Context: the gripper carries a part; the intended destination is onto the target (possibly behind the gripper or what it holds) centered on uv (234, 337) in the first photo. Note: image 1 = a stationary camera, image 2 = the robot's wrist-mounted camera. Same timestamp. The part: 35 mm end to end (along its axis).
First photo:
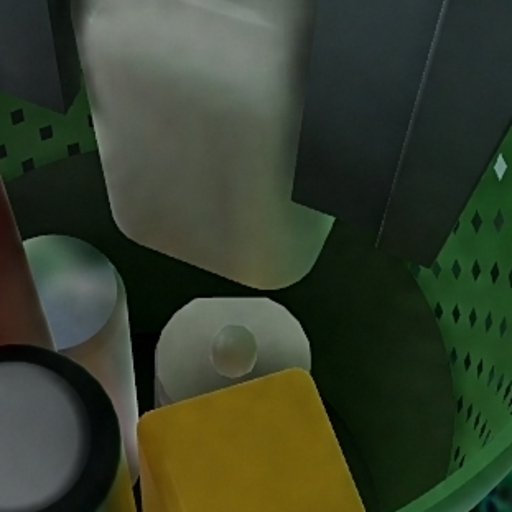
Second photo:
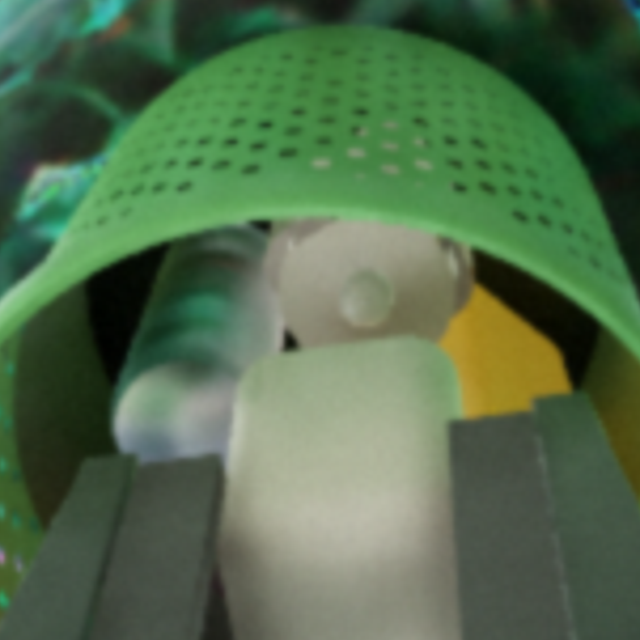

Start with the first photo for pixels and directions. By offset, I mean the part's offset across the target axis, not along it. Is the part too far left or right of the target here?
left

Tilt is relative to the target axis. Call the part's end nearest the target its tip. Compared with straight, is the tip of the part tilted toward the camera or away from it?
The tip is tilted 4° away from the camera.

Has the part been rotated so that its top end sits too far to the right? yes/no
no

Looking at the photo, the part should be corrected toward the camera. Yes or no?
No
